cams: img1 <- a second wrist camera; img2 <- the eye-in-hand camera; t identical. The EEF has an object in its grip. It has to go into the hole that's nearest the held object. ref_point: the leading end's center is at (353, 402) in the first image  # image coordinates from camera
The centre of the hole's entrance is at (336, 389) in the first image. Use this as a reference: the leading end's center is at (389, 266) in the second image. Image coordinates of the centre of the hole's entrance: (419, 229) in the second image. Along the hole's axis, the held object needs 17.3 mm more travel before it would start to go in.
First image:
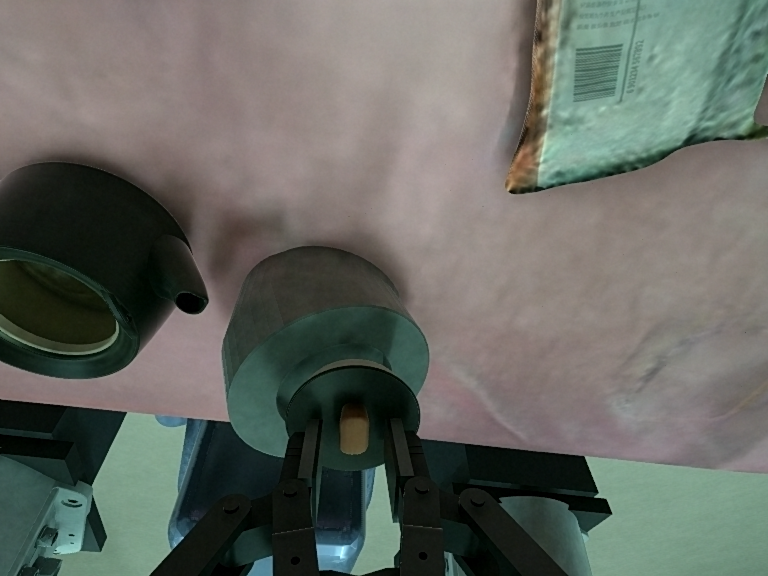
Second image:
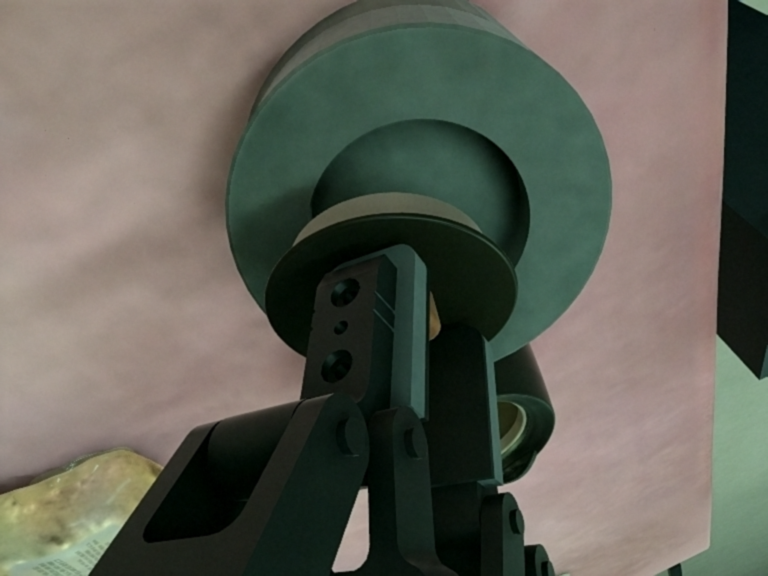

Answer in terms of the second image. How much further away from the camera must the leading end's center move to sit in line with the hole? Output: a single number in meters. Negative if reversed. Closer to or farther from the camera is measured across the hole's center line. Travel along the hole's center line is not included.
-0.0009

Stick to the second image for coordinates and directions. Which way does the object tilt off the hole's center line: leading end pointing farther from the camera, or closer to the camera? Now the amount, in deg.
closer, 19°
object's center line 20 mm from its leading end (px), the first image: (354, 432)
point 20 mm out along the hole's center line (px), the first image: (348, 419)
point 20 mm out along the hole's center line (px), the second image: (424, 264)
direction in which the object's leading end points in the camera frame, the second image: [-0.05, -0.77, 0.64]
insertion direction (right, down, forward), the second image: [-0.02, -0.51, 0.86]
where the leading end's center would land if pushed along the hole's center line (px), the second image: (387, 236)
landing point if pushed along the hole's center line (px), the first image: (342, 376)

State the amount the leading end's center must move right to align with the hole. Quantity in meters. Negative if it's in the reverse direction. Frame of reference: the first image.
-0.0052
